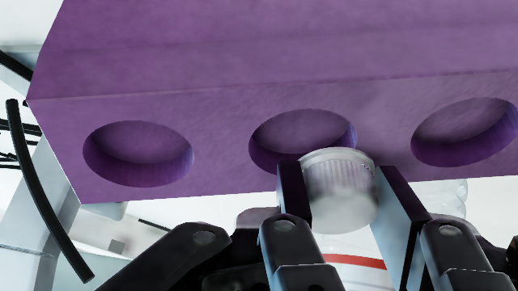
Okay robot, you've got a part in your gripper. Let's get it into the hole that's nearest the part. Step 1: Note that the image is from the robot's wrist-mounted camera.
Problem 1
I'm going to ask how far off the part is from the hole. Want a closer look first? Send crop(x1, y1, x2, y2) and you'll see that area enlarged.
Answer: crop(200, 21, 470, 291)
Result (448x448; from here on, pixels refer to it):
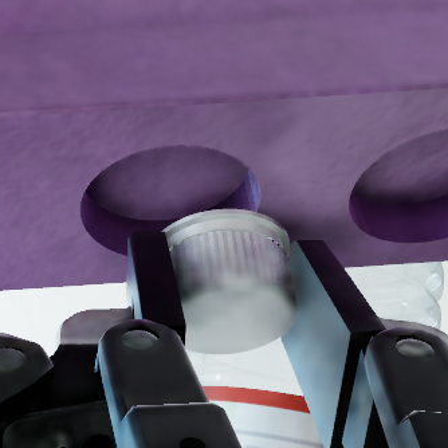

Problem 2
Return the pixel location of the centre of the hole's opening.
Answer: (170, 207)

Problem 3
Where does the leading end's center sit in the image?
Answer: (218, 250)

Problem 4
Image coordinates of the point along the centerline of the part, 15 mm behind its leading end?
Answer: (227, 316)

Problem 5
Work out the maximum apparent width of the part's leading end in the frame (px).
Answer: 141 px

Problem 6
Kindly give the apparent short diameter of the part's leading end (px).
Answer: 81 px

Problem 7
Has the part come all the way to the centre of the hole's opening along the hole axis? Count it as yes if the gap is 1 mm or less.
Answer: Yes

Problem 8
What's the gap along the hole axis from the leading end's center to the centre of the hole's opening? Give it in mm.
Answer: 0.5 mm

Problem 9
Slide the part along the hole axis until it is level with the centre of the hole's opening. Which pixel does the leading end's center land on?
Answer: (217, 248)

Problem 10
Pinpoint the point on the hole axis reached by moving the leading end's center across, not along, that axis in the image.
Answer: (170, 209)

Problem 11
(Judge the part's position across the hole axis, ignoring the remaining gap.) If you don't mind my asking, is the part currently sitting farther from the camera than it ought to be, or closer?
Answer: farther

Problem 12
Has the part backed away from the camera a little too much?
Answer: Yes

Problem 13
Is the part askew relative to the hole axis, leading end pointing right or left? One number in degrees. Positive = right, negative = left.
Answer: 1
